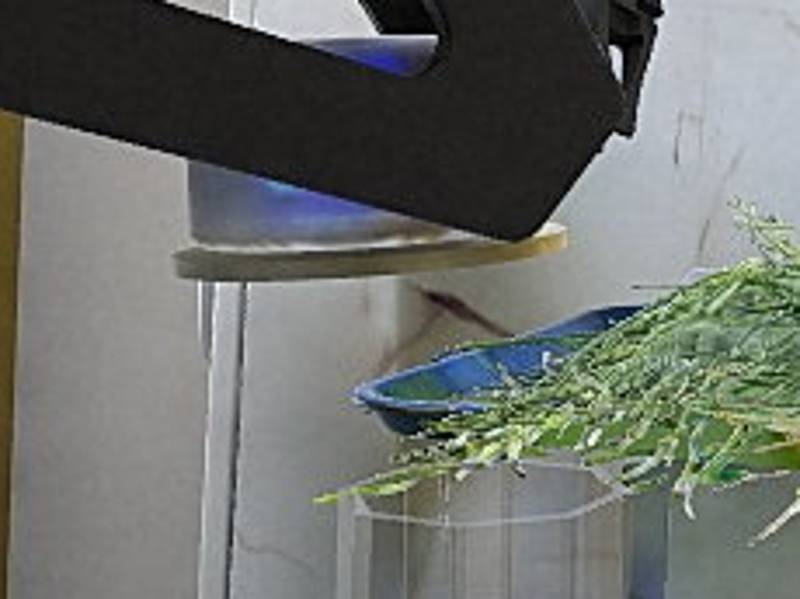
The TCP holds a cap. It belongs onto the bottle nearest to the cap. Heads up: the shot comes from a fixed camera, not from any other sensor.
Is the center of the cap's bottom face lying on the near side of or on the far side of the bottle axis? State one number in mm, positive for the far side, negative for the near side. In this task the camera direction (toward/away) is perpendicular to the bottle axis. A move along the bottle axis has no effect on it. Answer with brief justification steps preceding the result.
Lower end at (376, 257), bottle at (485, 489)
Gap along the axis ≈ 20.5 mm
Pushed straight on, it lands at (369, 498)
Its miss has a component of 4.3 px to the near side
Scale that way ≈ 2.72 px/mm
Offset = 4.3 / 2.72 = 1.6 mm
So: -1.6
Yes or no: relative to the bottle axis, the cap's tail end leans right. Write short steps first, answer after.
Lower end at (376, 257)
10 mm back along its center line: (371, 141)
If it were straight, that would be at (378, 140)
The difference has a component of 7.8 px left
At about 11.95 px/mm, that's 7.8 / 11.95 = 0.7 mm
Its tail end leans asin(0.7 / 10) = 4° that way, so its lower end points right
So: no
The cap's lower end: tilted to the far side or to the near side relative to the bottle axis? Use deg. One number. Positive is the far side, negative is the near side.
0
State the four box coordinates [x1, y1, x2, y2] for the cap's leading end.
[173, 237, 566, 281]
